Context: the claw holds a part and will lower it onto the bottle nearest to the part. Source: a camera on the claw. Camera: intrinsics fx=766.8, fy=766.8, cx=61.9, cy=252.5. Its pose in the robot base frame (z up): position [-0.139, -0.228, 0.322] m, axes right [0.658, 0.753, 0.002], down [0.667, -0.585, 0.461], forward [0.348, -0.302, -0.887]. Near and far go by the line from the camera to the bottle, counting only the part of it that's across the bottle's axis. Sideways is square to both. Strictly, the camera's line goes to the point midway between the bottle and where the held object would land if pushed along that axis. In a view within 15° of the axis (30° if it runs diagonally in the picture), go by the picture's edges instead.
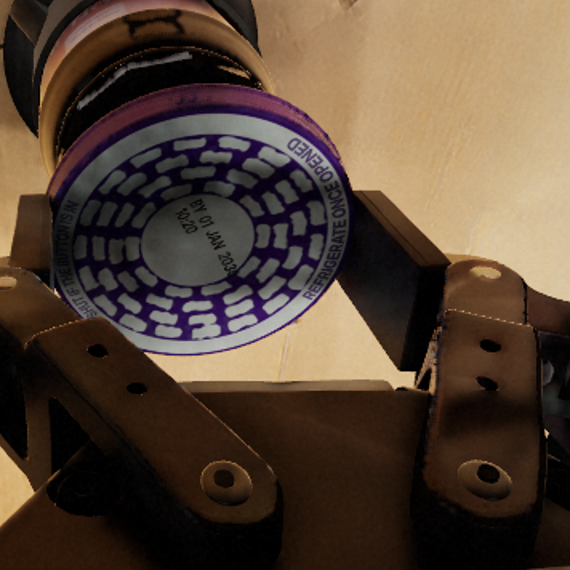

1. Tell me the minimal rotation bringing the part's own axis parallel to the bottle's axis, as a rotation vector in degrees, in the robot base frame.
[-6, -7, 0]
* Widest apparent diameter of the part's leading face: 310 px
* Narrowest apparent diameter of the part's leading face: 248 px
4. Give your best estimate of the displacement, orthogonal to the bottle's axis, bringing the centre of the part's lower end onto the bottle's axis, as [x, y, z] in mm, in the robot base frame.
[1.4, -0.7, 0.0]
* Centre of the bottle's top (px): [174, 174]
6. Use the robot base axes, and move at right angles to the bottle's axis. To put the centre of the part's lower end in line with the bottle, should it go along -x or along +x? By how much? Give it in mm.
1.4 mm +x
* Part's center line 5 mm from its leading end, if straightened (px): [196, 233]
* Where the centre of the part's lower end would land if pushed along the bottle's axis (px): [173, 168]
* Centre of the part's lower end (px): [192, 223]
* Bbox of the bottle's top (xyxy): [59, 58, 288, 275]
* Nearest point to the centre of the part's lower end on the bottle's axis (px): [193, 229]
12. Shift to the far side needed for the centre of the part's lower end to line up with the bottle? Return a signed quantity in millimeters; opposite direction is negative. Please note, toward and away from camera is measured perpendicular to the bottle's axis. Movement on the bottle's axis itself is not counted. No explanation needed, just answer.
+1.5
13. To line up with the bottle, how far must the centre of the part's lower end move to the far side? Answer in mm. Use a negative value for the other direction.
+1.5
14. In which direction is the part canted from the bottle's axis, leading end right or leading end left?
Right
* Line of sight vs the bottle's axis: 23°
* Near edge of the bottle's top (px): [135, 67]
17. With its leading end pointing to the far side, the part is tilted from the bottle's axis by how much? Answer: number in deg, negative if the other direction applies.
-9
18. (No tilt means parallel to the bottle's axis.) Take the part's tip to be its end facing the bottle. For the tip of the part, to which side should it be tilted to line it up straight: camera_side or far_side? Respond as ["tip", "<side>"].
["tip", "far_side"]
